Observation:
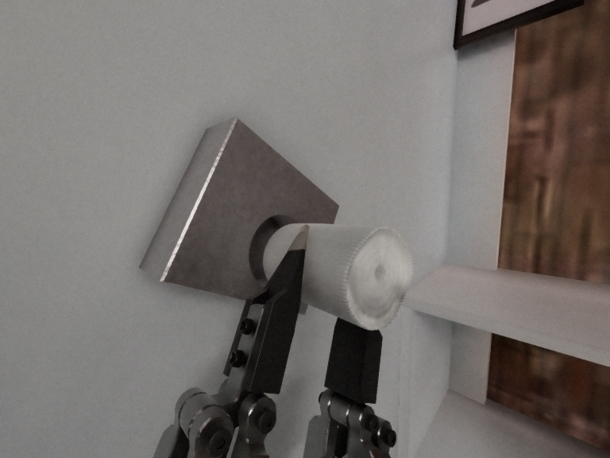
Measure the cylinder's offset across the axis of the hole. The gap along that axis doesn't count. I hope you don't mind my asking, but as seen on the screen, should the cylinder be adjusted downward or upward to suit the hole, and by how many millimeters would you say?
Upward, 2 mm
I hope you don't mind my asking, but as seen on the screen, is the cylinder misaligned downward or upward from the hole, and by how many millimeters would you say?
Downward, 2 mm
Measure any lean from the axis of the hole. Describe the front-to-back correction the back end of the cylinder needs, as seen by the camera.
Leaning away from the camera
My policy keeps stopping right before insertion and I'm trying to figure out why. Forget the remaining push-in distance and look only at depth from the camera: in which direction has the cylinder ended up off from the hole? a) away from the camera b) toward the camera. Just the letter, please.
a
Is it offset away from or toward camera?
Away
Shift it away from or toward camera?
Toward
